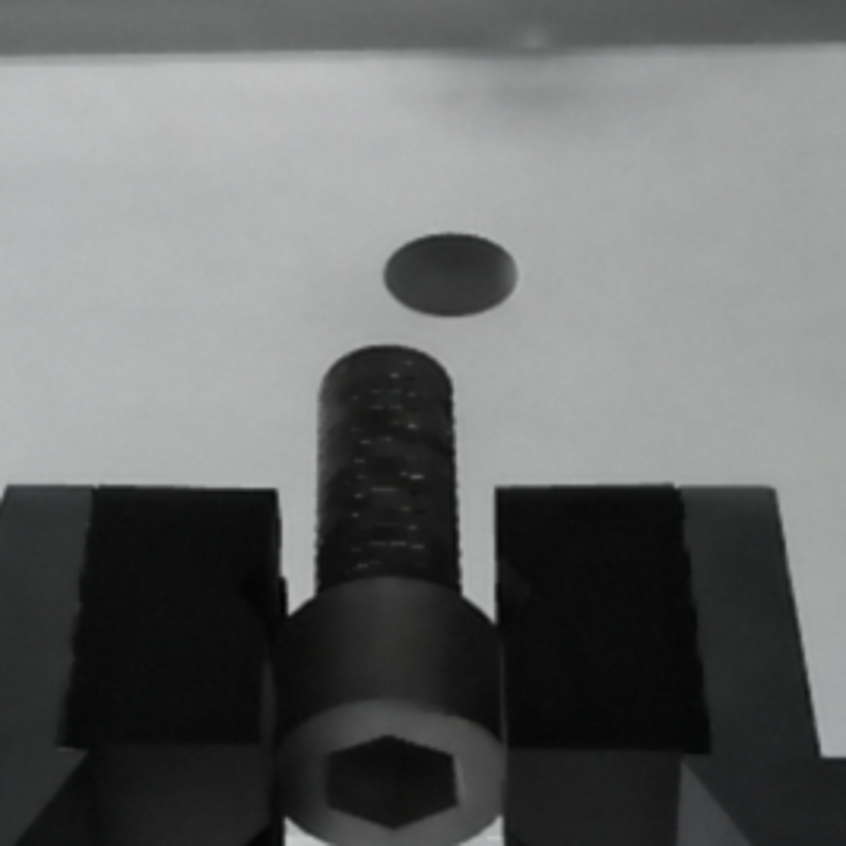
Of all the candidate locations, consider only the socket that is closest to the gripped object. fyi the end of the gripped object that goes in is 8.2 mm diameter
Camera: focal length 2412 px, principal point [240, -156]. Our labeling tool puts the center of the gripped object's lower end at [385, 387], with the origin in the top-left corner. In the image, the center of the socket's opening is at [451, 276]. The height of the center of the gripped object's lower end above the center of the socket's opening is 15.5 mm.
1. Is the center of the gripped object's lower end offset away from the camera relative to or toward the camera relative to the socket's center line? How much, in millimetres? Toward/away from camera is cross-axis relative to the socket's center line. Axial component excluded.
Toward, 9.0 mm
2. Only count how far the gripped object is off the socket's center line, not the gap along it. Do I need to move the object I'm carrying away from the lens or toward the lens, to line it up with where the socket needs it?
I need to move it away from the lens.
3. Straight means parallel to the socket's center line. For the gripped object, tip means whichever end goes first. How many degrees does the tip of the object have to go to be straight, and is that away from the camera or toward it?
10°, toward the camera
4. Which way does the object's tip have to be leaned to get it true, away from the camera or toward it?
Toward
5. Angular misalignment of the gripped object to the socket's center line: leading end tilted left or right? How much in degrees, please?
Left, 1 degree
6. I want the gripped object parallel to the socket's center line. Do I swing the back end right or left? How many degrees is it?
Left, 1 degree
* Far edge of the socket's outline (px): [451, 317]
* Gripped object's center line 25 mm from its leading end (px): [390, 729]
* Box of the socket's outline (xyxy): [385, 235, 517, 316]
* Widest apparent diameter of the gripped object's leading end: 136 px
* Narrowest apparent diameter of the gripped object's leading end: 99 px
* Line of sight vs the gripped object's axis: 44 degrees
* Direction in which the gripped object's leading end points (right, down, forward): [0.04, -0.52, 0.85]
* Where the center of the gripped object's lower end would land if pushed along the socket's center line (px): [385, 191]
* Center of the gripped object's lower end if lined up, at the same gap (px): [456, 472]
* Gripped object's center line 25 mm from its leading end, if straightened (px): [385, 778]
